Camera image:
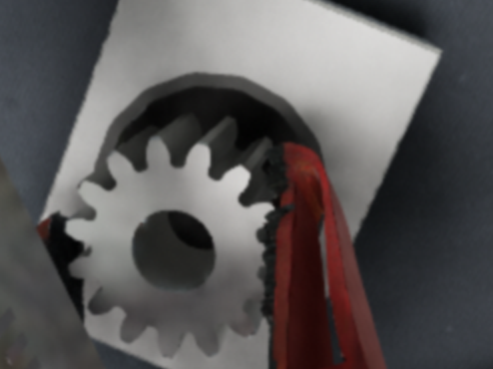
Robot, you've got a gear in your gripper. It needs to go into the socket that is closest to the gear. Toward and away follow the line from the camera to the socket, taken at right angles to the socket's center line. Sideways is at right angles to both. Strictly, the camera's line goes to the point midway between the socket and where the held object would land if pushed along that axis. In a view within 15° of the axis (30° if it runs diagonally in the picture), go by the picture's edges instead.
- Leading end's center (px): (203, 214)
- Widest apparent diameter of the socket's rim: 209 px
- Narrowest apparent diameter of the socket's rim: 202 px

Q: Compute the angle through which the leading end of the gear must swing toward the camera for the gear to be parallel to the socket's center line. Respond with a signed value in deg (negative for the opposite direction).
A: -4

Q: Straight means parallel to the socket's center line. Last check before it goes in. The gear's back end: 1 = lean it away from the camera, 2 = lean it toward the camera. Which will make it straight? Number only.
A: 2
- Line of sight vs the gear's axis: 20°
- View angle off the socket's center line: 15°
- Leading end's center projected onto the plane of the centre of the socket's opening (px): (206, 208)
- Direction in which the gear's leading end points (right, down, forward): [0.24, -0.27, 0.93]

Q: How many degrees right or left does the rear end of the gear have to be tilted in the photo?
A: 5° right.

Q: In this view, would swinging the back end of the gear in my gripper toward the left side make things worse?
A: Yes

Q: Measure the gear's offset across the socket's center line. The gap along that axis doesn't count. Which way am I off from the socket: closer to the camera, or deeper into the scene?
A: Deeper into the scene.

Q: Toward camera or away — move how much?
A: 3.7 mm toward the camera.
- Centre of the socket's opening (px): (209, 191)
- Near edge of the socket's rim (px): (254, 96)
